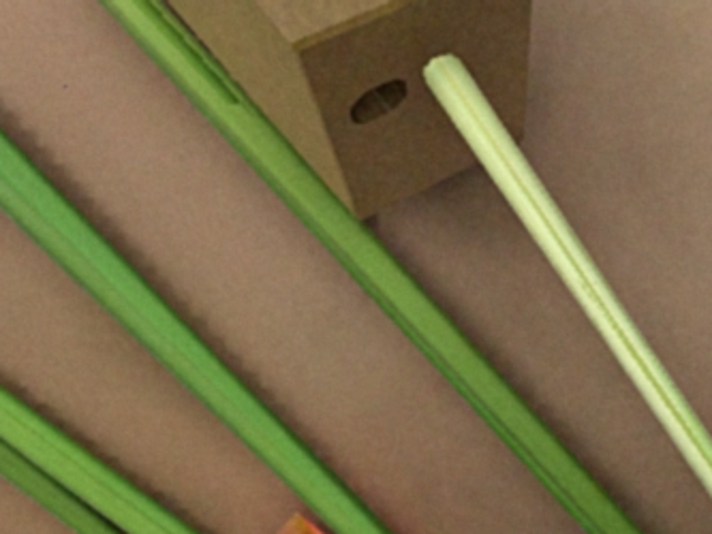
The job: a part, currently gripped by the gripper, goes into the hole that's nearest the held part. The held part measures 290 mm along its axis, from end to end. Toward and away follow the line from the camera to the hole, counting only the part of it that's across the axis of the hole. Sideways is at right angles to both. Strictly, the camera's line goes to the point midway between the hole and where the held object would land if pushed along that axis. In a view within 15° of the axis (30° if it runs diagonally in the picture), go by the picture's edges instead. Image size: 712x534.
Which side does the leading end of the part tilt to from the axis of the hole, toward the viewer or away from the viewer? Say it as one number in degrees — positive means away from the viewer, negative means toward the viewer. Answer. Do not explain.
13

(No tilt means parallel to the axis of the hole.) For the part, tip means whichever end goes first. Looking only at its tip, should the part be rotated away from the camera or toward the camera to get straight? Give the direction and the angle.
Toward the camera, 13°

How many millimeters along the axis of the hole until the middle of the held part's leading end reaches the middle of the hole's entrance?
2.8 mm

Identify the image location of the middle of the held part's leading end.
(436, 61)

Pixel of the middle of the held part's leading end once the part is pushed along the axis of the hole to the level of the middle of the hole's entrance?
(414, 33)

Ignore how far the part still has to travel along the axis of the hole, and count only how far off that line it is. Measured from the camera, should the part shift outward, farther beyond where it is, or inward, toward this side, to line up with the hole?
Outward

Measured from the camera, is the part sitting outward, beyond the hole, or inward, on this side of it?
Inward

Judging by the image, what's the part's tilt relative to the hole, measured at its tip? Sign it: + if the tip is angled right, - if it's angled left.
4°

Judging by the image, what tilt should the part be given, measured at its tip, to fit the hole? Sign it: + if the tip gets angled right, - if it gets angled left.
-4°

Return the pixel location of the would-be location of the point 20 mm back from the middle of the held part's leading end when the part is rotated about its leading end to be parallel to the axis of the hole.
(572, 242)

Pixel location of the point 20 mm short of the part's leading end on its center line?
(554, 234)
